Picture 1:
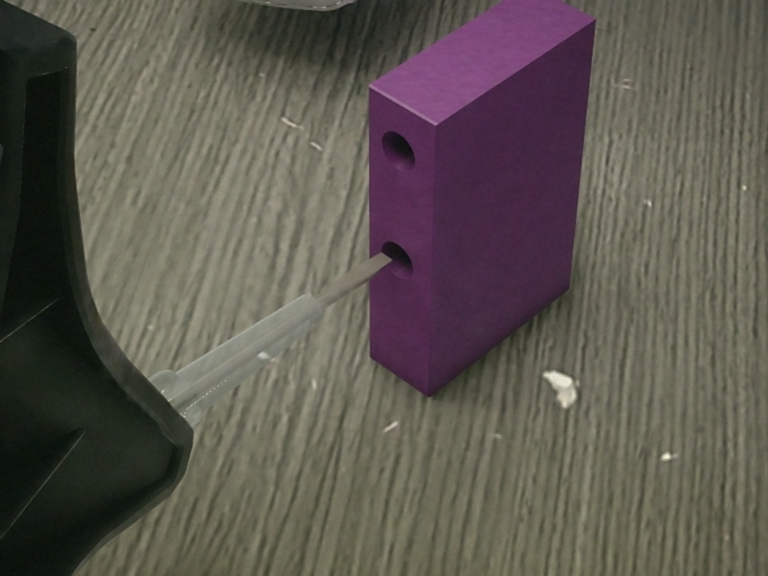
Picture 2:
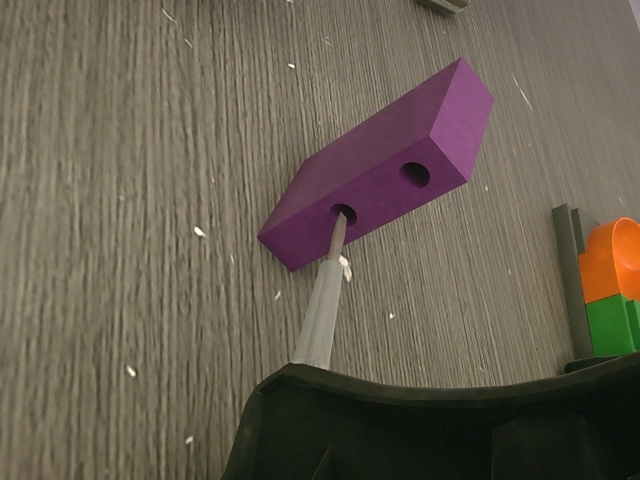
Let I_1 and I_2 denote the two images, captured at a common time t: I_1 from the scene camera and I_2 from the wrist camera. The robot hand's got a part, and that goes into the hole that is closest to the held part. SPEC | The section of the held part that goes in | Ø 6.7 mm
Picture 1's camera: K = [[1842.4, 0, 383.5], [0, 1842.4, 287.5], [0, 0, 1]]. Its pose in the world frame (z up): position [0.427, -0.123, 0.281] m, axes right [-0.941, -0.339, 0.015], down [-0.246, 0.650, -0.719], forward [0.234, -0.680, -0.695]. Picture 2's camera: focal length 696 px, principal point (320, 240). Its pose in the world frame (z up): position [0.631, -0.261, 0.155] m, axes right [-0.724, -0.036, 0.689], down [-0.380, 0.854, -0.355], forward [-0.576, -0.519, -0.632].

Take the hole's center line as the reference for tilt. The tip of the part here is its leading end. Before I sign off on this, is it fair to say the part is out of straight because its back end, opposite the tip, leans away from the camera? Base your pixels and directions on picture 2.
No
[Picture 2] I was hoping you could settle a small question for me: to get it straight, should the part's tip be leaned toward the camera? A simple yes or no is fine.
Yes
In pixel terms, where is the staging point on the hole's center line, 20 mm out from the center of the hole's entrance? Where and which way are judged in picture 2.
(320, 259)
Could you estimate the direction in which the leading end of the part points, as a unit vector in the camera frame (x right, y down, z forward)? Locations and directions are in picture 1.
[0.61, -0.43, 0.67]
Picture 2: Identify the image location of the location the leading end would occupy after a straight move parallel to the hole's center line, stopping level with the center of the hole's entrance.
(345, 210)
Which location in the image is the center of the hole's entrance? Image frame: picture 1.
(397, 260)
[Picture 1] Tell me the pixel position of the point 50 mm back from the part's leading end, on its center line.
(215, 374)
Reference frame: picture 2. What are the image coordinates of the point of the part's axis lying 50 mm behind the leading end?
(315, 343)
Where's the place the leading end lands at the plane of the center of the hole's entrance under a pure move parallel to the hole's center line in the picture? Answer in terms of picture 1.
(394, 251)
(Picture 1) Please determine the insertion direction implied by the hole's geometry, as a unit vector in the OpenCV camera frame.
[0.69, -0.50, 0.53]
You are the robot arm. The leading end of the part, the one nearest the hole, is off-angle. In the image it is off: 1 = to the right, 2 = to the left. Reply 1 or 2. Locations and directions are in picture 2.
2
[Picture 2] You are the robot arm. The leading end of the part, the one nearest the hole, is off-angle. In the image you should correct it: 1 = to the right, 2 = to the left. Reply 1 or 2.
1
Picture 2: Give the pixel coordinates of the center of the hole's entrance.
(343, 215)
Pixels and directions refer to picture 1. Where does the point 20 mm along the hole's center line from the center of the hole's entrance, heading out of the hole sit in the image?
(325, 311)
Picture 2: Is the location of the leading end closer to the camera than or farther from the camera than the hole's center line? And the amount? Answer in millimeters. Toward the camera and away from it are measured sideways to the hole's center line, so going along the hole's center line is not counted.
Closer, 2.0 mm
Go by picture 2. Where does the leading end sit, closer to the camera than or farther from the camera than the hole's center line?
Closer
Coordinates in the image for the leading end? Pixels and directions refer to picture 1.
(386, 257)
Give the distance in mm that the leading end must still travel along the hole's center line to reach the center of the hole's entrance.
2.1 mm
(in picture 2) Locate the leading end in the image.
(343, 215)
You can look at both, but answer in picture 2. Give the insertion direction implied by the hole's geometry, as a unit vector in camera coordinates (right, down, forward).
[0.33, -0.63, 0.71]
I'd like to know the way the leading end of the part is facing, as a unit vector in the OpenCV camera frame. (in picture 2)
[0.16, -0.63, 0.76]
